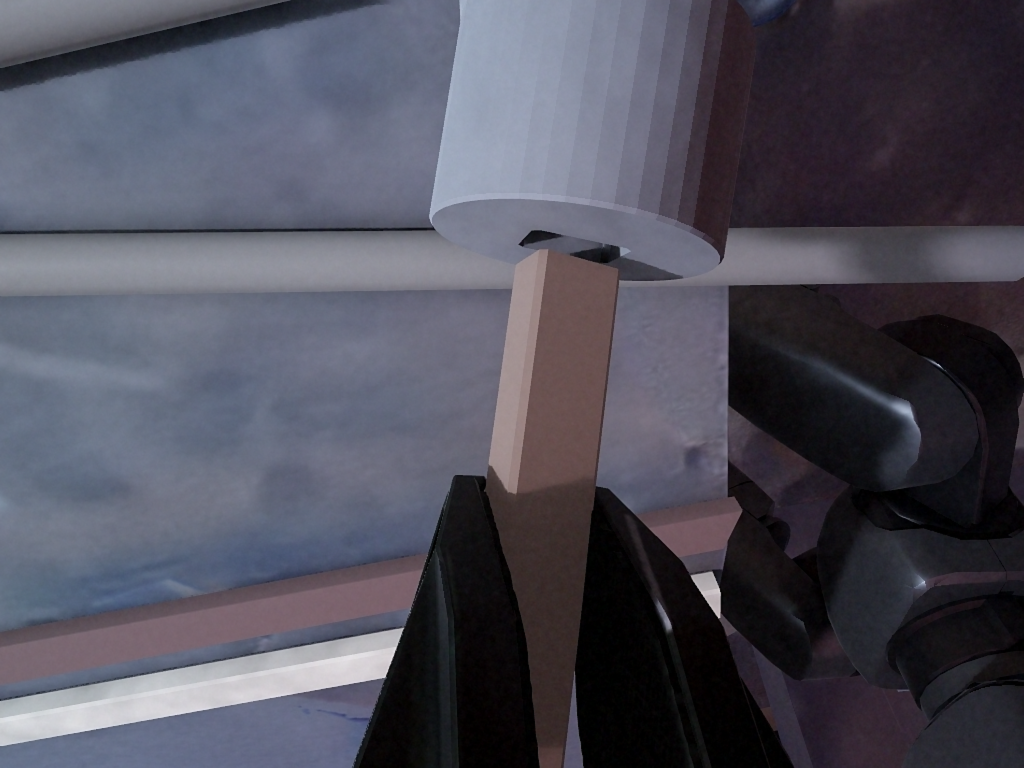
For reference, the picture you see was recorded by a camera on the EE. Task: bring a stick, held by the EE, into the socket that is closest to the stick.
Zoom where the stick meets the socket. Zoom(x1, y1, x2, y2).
zoom(280, 110, 800, 630)
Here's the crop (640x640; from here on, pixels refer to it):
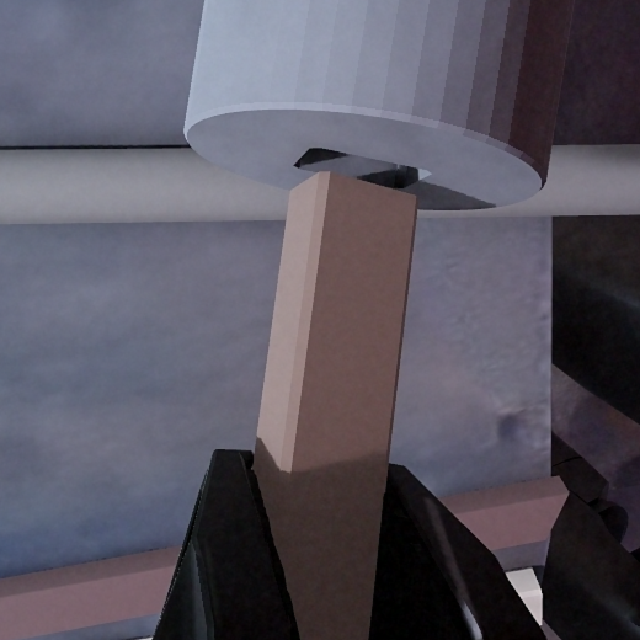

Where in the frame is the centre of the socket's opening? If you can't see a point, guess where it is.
(360, 169)

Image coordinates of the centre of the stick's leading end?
(353, 194)

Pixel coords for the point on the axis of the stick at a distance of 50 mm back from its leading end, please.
(303, 594)

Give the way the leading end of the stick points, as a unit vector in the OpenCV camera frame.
[0.13, -0.98, 0.13]

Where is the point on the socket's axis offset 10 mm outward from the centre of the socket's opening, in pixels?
(347, 247)

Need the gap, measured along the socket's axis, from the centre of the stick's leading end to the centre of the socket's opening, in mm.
2.9 mm

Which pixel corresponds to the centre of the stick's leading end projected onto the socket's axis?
(356, 192)

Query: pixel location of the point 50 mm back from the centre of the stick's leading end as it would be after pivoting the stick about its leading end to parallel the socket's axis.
(292, 580)

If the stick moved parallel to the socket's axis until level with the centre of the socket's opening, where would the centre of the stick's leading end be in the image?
(357, 172)

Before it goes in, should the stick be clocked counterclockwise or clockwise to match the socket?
counterclockwise

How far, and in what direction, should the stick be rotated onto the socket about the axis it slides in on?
11 degrees counterclockwise

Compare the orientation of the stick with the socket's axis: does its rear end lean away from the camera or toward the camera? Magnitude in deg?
toward, 7 degrees

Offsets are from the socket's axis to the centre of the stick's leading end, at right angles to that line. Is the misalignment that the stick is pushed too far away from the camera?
Yes

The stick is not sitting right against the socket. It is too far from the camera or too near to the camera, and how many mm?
Too far from the camera, by 1.8 mm.

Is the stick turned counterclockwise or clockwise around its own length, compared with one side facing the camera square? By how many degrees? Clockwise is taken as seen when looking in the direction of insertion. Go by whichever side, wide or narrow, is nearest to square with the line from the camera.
clockwise, 25 degrees
